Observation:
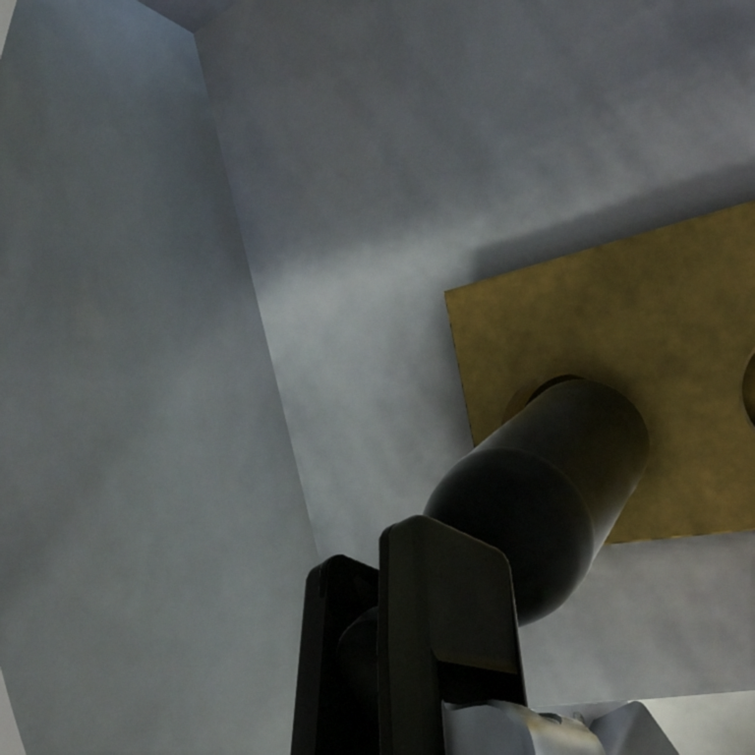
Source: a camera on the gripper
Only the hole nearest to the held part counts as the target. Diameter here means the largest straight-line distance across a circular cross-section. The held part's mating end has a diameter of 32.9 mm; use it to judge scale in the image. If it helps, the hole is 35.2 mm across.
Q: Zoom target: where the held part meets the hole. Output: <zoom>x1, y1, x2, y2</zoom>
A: <zoom>415, 320, 755, 660</zoom>
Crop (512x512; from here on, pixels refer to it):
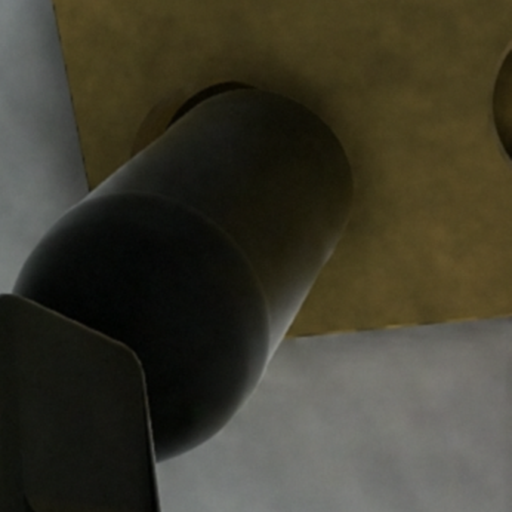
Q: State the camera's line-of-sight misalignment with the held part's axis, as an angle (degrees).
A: 23
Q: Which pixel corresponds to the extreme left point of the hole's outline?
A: (126,171)
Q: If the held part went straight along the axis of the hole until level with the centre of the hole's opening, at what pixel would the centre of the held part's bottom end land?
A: (270,174)
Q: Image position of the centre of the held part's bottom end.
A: (259,177)
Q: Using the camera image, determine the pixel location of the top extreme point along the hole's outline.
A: (218,79)
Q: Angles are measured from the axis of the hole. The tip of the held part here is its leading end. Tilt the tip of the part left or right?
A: Left
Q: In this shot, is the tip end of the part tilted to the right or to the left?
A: It's tilted to the right.
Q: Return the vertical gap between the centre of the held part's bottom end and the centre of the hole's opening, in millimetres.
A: 8.9
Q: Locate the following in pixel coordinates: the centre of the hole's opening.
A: (218,175)
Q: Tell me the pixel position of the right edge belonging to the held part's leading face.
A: (357,182)
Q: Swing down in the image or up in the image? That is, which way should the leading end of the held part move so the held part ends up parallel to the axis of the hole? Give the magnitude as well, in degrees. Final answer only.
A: 14° down
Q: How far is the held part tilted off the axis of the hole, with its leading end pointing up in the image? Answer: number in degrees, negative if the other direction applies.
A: 14
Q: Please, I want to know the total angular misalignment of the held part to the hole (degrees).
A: 14
